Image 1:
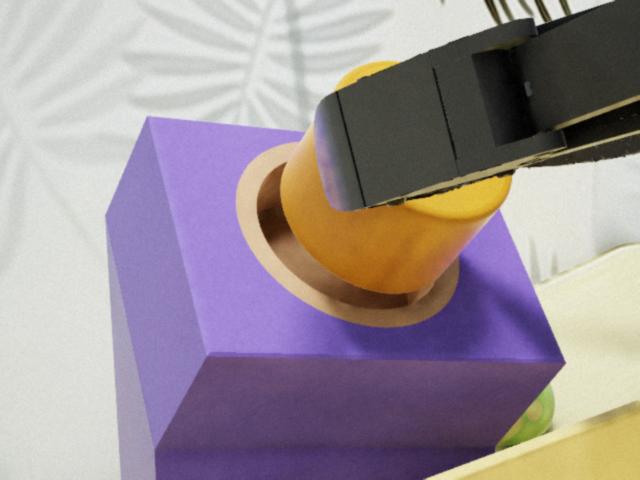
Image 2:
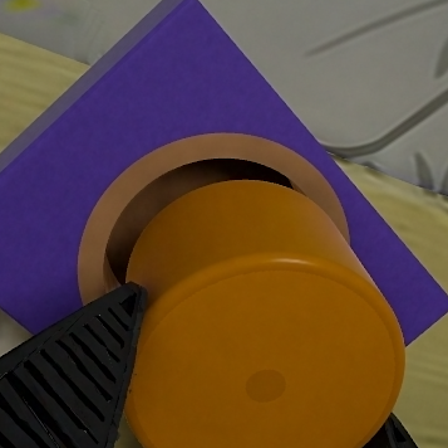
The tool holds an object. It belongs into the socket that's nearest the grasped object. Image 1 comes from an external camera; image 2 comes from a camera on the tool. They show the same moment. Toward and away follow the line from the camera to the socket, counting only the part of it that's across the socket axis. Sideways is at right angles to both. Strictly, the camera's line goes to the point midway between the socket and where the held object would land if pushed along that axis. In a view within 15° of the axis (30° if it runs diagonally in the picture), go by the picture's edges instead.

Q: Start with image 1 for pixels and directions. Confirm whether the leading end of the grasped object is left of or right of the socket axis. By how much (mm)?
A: right, 1.7 mm
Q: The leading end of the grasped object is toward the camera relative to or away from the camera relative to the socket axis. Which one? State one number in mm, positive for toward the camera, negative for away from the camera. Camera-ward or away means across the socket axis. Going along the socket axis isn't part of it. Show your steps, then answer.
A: Image 1: leading end at (365, 215), socket at (350, 229)
Image 2: leading end at (237, 279), socket at (218, 267)
Let g be the gap along the axis, d the offset away from image 1's camera, and s the offset to the right in image 1
s ≈ 1.7 mm
In image 1 it looks 5.7 mm out along the axis: 0.75 g + 0.66 d = 5.7
In image 2 it looks 3.2 mm across the axis (right is positive): 0.96 d - 0.29 s = 3.2
Solving: g = 4.2 mm, d = 3.8 mm
Answer: -3.8
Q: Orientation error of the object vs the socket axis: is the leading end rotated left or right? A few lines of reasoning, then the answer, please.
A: Leading end at (365, 215)
10 mm back along its center line: (381, 195)
If it were straight, that would be at (380, 192)
The difference has a component of 2.4 px right
At about 3.59 px/mm, that's 2.4 / 3.59 = 0.7 mm
Its back end leans asin(0.7 / 10) = 4° that way, so its leading end points left
Answer: left
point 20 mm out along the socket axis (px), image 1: (378, 182)
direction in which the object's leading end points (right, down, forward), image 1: [-0.41, 0.56, 0.72]
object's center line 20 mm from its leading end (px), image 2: (250, 330)
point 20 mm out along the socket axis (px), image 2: (234, 309)
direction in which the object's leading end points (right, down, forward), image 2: [-0.08, -0.35, 0.93]
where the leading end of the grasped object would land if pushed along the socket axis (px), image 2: (233, 272)
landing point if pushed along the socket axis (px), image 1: (359, 225)
